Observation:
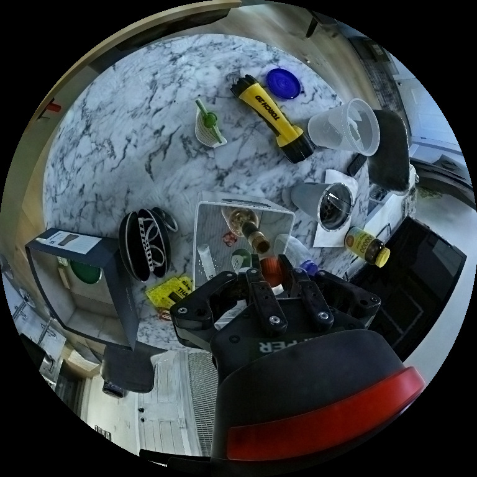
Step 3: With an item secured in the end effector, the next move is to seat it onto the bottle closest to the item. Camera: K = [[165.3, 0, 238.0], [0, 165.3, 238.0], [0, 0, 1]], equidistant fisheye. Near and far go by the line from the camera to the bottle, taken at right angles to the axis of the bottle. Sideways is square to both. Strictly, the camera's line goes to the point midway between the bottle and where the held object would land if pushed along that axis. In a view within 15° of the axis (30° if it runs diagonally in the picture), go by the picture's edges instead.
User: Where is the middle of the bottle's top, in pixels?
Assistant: (263, 247)
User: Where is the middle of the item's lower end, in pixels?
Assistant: (268, 265)
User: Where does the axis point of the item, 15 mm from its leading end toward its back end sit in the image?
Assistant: (270, 277)
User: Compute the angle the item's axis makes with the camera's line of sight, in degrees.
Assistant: 47.9
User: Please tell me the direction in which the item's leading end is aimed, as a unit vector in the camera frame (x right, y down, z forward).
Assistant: [0.00, -0.61, 0.79]
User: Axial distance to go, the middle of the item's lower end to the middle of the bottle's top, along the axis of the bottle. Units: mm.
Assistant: 32 mm
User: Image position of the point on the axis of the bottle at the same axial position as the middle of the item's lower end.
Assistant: (274, 262)
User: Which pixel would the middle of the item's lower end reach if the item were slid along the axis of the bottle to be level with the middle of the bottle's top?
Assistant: (257, 250)
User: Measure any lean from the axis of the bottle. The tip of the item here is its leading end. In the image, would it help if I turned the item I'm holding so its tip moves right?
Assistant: No
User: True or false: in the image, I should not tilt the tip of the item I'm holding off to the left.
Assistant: False
